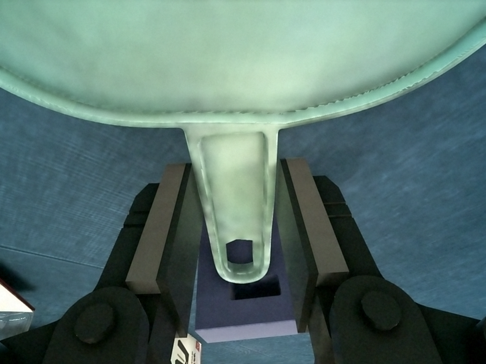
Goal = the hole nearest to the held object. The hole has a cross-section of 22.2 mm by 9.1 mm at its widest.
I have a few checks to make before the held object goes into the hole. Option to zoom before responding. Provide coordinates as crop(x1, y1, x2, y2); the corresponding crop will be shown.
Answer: crop(150, 160, 320, 330)
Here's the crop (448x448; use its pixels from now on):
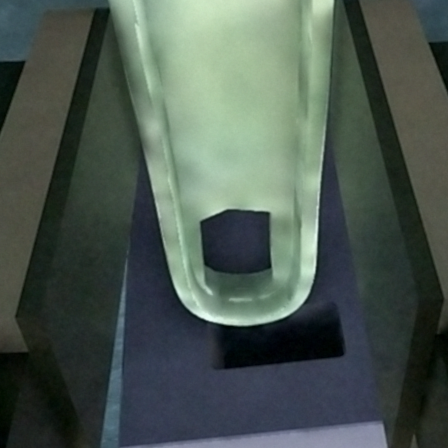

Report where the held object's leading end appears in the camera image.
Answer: x=245, y=304

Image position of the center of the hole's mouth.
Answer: x=274, y=335

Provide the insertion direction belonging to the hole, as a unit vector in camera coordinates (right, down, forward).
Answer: [0.14, 0.65, 0.75]

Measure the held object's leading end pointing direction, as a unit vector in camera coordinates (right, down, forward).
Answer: [0.05, 0.72, 0.70]

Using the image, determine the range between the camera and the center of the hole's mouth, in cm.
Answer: 12.8 cm

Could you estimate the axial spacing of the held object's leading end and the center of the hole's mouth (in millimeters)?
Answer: 2.1 mm

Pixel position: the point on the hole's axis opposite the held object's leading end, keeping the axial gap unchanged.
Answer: x=273, y=330

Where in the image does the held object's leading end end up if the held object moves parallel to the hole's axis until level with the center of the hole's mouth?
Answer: x=247, y=309

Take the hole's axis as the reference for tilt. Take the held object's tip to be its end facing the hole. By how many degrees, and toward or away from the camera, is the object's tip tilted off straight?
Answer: 3 degrees, toward the camera.

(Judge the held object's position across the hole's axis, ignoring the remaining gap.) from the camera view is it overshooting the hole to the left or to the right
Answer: to the left

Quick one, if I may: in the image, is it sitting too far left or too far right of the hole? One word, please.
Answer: left

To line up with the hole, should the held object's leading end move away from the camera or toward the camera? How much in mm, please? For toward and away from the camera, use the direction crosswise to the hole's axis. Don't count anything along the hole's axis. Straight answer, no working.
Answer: Toward, 5.7 mm

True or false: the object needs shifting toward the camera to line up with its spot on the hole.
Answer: True

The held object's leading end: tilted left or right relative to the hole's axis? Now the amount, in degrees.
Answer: Left, 6 degrees

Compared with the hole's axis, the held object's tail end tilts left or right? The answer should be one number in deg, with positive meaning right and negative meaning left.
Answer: 6
